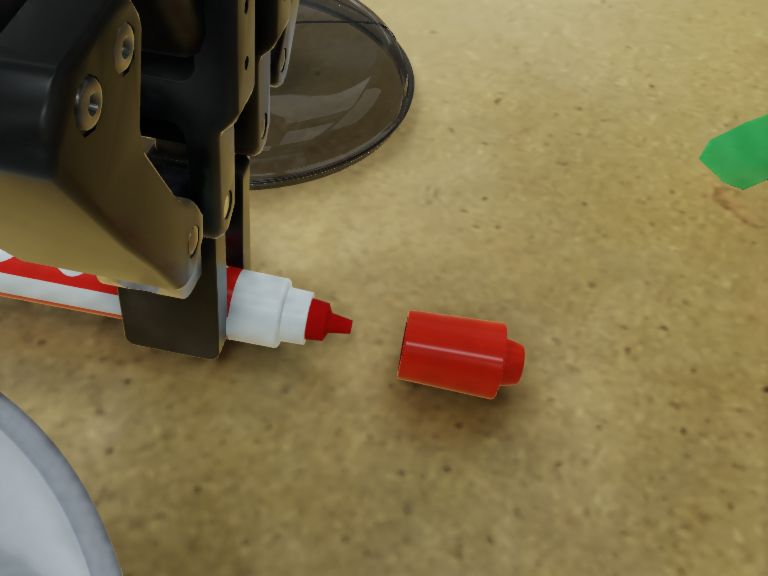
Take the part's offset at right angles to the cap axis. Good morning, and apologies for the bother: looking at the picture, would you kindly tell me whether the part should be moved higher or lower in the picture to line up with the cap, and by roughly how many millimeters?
Lower, by 2 mm
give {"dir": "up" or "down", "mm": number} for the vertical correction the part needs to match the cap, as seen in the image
{"dir": "down", "mm": 2}
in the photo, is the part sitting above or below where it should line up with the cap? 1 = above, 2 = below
1
